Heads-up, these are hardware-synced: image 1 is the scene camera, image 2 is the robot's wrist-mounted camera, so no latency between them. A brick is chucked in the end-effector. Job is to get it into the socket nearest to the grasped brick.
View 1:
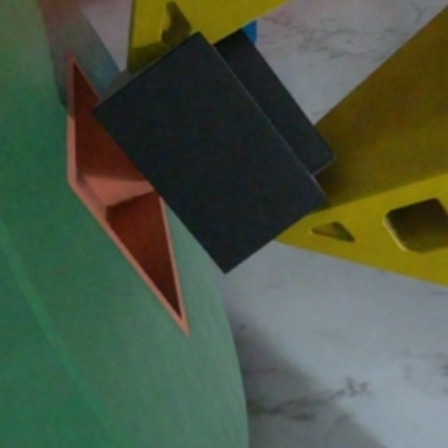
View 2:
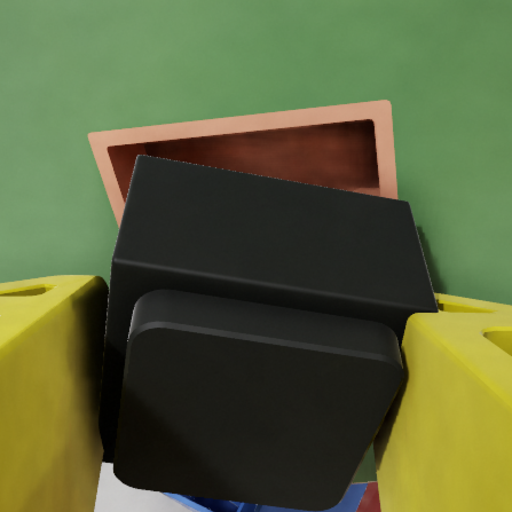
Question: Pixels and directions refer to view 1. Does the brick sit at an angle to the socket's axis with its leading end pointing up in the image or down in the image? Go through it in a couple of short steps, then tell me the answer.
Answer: Leading end at [164, 165]
20 mm back along its center line: [259, 93]
If it were straight, that would be at [271, 114]
The difference has a component of 23.4 px up in the image
At about 5.99 px/mm, that's 23.4 / 5.99 = 3.9 mm
Its rear end leans asin(3.9 / 20) = 11° that way, so its leading end points down in the image
=> down

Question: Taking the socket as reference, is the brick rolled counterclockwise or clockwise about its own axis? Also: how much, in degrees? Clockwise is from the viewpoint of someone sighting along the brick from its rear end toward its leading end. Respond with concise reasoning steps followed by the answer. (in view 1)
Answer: Across its leading end, its midline runs from [104, 91] to [220, 234]
Matched to the socket, that would run from [104, 105] to [214, 215]
So it's rolled about 23° clockwise
=> 23° clockwise

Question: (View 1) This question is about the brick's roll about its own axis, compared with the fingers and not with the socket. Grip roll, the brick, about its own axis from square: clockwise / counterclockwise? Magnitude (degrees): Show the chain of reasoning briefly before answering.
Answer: Across its leading end, its midline runs from [104, 91] to [220, 234]
Square in the fingers, that would run from [103, 96] to [218, 226]
So it's rolled about 11° clockwise
=> 11° clockwise

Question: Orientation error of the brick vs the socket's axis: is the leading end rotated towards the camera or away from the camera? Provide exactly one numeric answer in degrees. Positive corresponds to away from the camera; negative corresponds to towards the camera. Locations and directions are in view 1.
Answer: +2
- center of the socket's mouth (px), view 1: [125, 185]
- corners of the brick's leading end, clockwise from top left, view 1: [114, 76], [216, 202], [225, 276], [90, 112]
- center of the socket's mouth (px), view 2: [257, 251]
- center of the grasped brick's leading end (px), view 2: [249, 283]
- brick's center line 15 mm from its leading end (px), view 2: [247, 368]
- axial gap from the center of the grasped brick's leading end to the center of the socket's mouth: 7.4 mm
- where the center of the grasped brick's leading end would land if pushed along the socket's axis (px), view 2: [260, 251]
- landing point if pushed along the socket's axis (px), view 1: [124, 183]
